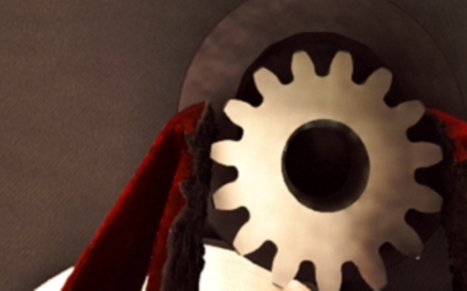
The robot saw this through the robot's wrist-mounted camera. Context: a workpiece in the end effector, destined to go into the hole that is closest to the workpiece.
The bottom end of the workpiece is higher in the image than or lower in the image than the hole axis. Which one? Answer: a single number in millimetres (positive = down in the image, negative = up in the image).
10
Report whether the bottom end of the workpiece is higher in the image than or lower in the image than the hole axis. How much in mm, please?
10 mm lower
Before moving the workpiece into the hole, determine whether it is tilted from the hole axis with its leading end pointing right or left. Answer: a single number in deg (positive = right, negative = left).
1
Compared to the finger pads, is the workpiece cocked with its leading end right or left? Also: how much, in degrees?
1 degree right
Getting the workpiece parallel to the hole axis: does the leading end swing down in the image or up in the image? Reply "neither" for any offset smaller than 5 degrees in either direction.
neither
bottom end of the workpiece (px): x=317, y=161
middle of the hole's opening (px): x=320, y=117
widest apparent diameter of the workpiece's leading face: 196 px
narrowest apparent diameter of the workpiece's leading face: 182 px
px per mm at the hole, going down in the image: 4.2
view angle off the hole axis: 6 degrees
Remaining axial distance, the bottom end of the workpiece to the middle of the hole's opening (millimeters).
Hard to tell from nearly end-on: roughly 0 to 9 mm. A side view would help.
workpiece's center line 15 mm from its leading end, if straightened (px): x=322, y=163
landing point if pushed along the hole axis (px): x=315, y=160
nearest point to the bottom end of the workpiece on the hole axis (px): x=321, y=116
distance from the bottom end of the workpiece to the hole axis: 10 mm
